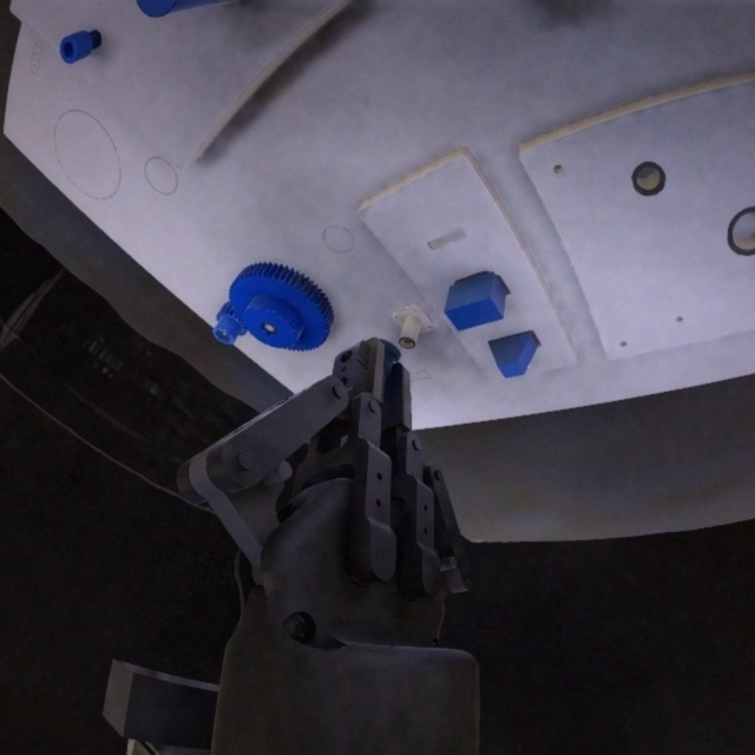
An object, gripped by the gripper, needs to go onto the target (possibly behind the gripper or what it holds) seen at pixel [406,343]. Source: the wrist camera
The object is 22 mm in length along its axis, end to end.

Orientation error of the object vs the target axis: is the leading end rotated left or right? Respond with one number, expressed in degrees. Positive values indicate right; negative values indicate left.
+14

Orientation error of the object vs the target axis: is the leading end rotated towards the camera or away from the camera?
Towards

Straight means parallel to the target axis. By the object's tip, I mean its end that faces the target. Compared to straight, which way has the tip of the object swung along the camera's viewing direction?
Toward the camera
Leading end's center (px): [389, 347]
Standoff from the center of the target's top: 5 mm
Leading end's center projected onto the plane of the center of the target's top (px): [391, 339]
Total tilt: 21°
